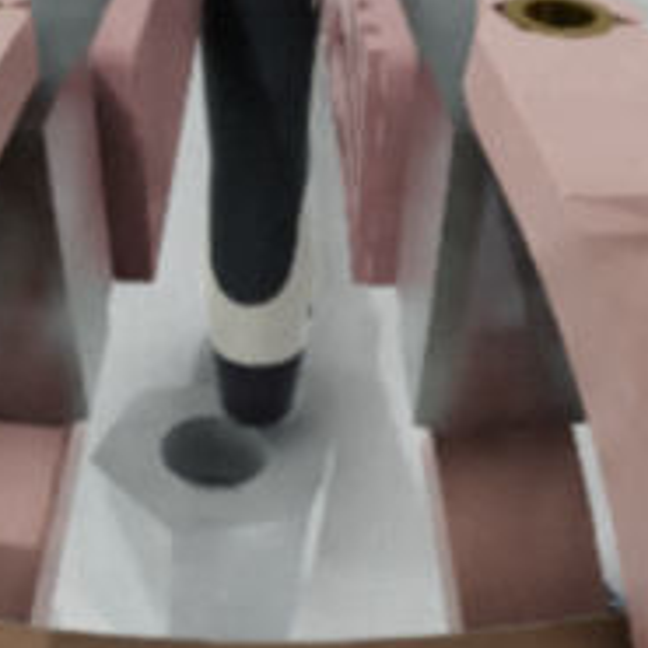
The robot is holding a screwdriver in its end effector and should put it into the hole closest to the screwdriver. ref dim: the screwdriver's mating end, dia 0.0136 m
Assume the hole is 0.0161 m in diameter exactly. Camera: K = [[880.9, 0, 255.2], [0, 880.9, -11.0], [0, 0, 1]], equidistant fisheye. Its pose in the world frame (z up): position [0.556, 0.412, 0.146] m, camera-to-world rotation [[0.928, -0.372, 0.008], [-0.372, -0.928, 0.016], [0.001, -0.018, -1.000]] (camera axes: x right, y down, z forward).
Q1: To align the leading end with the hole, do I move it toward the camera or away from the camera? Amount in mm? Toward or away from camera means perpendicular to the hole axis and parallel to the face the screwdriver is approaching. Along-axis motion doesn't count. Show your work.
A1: Leading end at (257, 413), hole at (215, 450)
Gap along the axis ≈ 1.1 mm
Pushed straight in, it lands at (257, 419)
Its miss has a component of 34.9 px away from the camera
Scale that way ≈ 4.27 px/mm
Offset = 34.9 / 4.27 = 8.2 mm
So: 8.2 mm toward
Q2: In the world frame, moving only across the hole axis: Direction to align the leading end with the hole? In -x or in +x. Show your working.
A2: Move right ≈ -5.8 mm, along [0.89, -0.45, 0.02]
Move away from the camera ≈ -8.2 mm, along [0.12, 0.20, -0.97]
x: -5.8 × 0.89 + -8.2 × 0.12 = -6.1 mm
So: -x
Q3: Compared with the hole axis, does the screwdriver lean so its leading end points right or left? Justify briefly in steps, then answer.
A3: Leading end at (257, 413)
50 mm back along its center line: (260, 111)
If it were straight, that would be at (289, 109)
The difference has a component of 28.6 px left
At about 7.85 px/mm, that's 28.6 / 7.85 = 3.6 mm
Its tail end leans asin(3.6 / 50) = 4° that way, so its leading end points right
So: Right
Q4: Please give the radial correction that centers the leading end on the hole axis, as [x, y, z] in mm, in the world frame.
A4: [-6.2, 1.0, 7.8]
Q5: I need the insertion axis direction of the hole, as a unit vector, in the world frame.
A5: [-0.43, -0.87, -0.23]
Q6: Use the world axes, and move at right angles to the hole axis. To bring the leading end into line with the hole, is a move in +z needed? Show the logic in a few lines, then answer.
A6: Move right ≈ -5.8 mm, along [0.89, -0.45, 0.02]
Move away from the camera ≈ -8.2 mm, along [0.12, 0.20, -0.97]
z: -5.8 × 0.02 + -8.2 × -0.97 = 7.8 mm
So: Yes
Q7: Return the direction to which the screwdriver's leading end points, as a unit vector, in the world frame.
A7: [-0.36, -0.90, -0.25]
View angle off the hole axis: 48°
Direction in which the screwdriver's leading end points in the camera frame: [-0.01, 0.97, 0.23]
